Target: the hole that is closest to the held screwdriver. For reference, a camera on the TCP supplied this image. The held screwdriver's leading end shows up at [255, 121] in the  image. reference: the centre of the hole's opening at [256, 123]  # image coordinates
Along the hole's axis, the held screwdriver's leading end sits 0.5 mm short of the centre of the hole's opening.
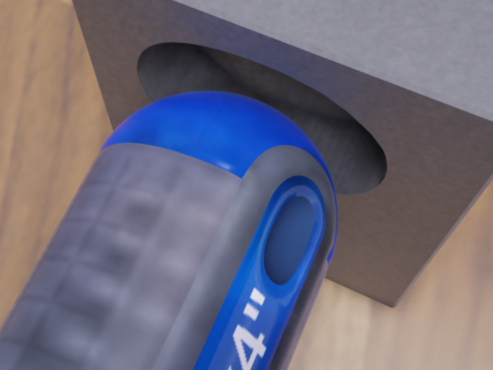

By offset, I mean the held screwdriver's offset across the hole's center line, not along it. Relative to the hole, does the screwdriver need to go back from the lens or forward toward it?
Back from the lens, 2.0 mm.
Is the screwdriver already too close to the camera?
Yes
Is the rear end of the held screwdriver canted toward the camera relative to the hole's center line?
yes
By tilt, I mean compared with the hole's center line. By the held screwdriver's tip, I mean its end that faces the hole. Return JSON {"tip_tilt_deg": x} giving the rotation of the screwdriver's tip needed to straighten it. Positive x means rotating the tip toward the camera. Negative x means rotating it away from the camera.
{"tip_tilt_deg": 6.7}
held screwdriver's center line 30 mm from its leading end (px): [162, 311]
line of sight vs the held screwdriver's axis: 61.6 degrees
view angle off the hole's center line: 68.5 degrees
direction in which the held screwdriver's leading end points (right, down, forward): [0.45, -0.79, 0.42]
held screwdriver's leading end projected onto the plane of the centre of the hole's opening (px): [256, 118]
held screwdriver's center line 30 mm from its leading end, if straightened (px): [160, 317]
